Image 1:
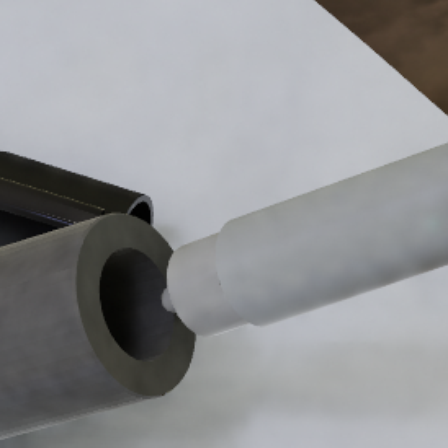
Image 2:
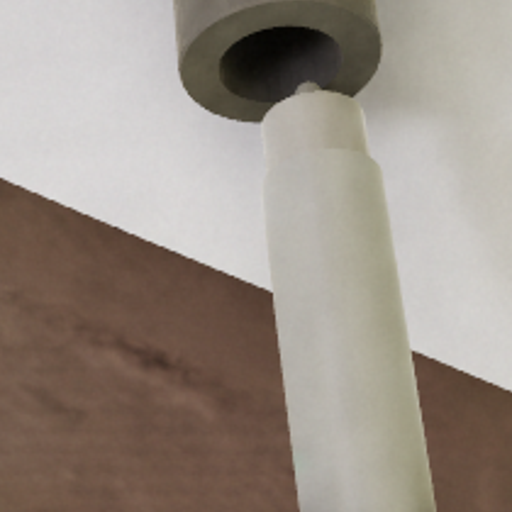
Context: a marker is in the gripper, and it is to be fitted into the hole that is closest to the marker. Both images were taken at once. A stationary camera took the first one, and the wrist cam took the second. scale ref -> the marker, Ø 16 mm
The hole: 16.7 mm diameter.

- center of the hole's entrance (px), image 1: (137, 304)
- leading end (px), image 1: (164, 302)
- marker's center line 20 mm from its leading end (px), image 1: (271, 265)
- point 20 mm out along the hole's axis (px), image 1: (247, 272)
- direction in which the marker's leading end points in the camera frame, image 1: [-0.78, 0.32, 0.53]
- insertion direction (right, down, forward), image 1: [-0.80, 0.28, 0.53]
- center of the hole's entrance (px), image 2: (280, 65)
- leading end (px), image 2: (307, 84)
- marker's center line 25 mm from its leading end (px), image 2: (328, 242)
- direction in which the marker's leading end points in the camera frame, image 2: [-0.06, -0.90, 0.43]
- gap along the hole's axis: 1.5 mm
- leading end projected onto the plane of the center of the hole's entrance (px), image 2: (306, 75)
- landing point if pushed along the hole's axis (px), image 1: (156, 304)
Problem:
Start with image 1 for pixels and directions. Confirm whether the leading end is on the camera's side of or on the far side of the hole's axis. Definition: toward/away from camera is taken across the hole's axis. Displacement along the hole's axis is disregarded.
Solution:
far side
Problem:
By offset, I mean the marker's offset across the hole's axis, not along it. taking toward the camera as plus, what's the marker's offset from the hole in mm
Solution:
-4.4 mm
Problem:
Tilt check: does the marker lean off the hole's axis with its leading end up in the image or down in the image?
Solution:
down
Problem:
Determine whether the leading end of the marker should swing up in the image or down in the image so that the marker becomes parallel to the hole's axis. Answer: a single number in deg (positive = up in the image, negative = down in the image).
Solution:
2
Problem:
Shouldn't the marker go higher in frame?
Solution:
Yes
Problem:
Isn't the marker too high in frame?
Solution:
No
